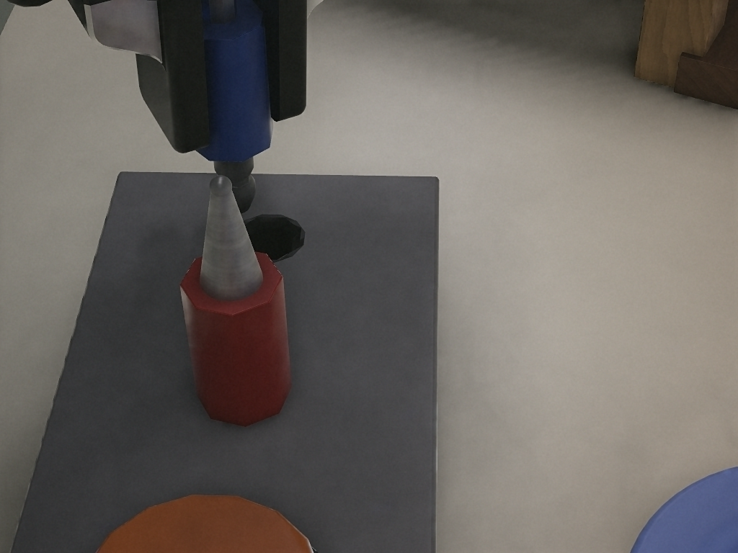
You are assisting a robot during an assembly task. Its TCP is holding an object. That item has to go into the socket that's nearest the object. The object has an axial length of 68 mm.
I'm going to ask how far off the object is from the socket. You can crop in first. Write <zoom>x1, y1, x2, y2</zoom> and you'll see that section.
<zoom>110, 50, 370, 310</zoom>
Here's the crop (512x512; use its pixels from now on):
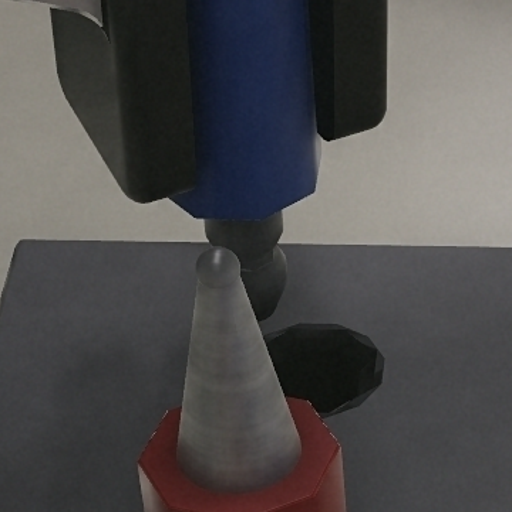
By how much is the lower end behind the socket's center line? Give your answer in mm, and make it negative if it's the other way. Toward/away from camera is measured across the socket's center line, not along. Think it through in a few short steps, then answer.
Lower end at (251, 309), socket at (311, 370)
Gap along the axis ≈ 3.2 mm
Pushed straight in, it lands at (254, 332)
Its miss has a component of 42.6 px away from the viewer
Scale that way ≈ 6.19 px/mm
Offset = 42.6 / 6.19 = 6.9 mm
Answer: 6.9
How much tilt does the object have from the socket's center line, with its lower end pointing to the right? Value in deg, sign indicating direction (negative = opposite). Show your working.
Lower end at (251, 309)
30 mm back along its center line: (229, 73)
If it were straight, that would be at (226, 73)
The difference has a component of 2.9 px to the right
At about 10.35 px/mm, that's 2.9 / 10.35 = 0.3 mm
Its rear end leans asin(0.3 / 30) = 1° that way, so its lower end points to the left
Answer: -1
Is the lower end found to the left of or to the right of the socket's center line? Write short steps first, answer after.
Lower end at (251, 309), socket at (311, 370)
Gap along the axis ≈ 3.2 mm
Pushed straight in, it lands at (254, 332)
Its miss has a component of 53.2 px to the left
Scale that way ≈ 9.58 px/mm
Offset = 53.2 / 9.58 = 5.6 mm
Answer: left
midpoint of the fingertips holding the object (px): (223, 112)
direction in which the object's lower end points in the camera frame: [0.00, 0.73, 0.68]
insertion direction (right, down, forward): [0.01, 0.73, 0.68]
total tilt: 1°
